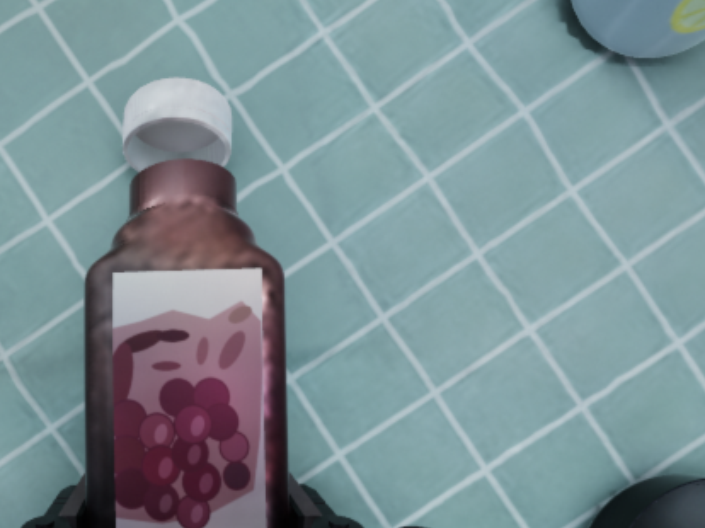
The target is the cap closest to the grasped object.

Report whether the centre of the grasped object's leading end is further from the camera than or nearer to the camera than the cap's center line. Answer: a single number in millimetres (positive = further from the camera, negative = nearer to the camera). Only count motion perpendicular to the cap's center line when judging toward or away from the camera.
-16

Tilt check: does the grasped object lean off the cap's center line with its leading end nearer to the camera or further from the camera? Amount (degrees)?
further, 2°

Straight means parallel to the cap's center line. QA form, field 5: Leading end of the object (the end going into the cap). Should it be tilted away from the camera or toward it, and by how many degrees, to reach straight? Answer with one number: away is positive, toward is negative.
-2°

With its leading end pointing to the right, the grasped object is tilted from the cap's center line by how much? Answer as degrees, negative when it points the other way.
-3

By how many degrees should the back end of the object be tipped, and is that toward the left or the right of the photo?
3°, toward the left.

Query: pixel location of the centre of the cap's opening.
(176, 154)

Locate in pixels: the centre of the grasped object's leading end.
(182, 191)

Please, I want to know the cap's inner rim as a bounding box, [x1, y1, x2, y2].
[128, 120, 225, 179]

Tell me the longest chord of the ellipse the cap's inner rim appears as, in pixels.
98 px

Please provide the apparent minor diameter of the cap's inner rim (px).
58 px

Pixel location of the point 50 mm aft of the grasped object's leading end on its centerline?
(185, 338)

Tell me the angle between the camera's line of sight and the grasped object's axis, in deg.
61°

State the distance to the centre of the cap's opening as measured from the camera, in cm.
18.2 cm

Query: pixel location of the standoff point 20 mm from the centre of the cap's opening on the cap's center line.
(174, 207)

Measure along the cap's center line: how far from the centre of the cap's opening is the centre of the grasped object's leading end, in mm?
22 mm

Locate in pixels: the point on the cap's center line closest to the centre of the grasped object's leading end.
(174, 213)

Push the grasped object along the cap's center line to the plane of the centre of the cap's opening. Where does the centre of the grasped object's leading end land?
(184, 125)
